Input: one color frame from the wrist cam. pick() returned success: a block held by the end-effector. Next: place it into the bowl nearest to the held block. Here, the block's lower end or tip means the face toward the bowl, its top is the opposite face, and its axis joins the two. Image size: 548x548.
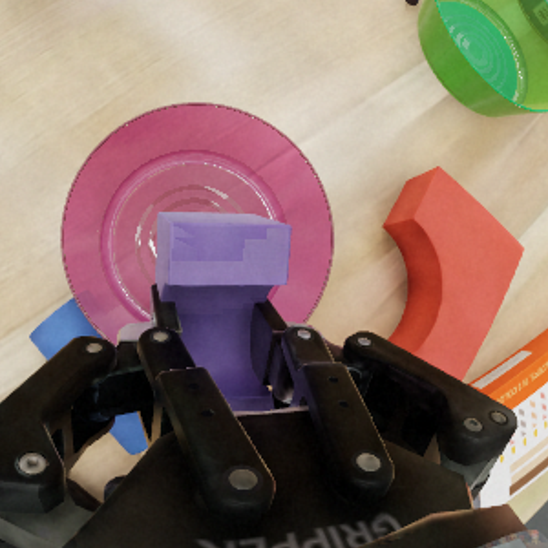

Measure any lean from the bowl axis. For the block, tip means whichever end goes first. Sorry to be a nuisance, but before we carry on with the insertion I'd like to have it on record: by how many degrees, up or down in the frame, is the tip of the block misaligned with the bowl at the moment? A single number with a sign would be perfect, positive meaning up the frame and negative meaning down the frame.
+13°
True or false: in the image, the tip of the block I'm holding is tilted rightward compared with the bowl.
False
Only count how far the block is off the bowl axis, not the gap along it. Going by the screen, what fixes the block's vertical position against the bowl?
Bring it higher
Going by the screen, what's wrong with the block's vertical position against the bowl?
It's low
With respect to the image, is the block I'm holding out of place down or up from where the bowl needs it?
down
